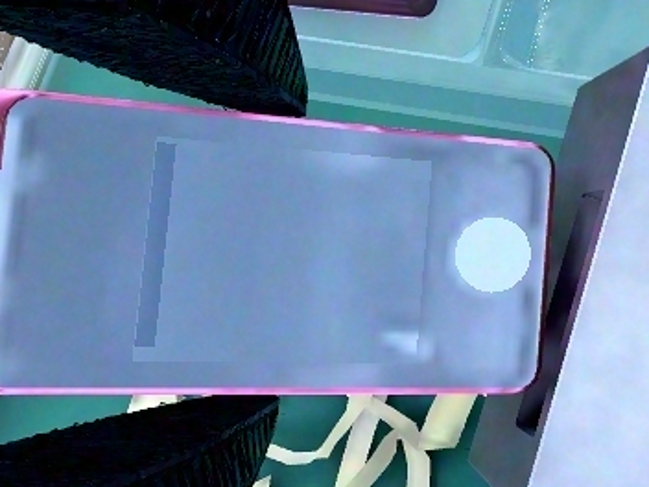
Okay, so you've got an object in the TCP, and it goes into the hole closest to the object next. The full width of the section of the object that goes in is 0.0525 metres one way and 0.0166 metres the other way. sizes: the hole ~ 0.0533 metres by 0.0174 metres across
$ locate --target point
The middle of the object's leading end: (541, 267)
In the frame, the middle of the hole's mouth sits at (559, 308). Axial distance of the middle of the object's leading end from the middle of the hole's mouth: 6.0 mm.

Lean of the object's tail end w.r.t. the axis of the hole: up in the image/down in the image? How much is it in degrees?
down, 13°
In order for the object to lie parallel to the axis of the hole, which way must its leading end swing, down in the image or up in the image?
down
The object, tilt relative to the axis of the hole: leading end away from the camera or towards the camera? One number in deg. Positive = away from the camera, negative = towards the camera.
+1
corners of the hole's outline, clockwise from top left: (582, 193), (605, 188), (533, 438), (514, 425)
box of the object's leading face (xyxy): [524, 153, 559, 385]
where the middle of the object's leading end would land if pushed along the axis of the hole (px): (566, 274)
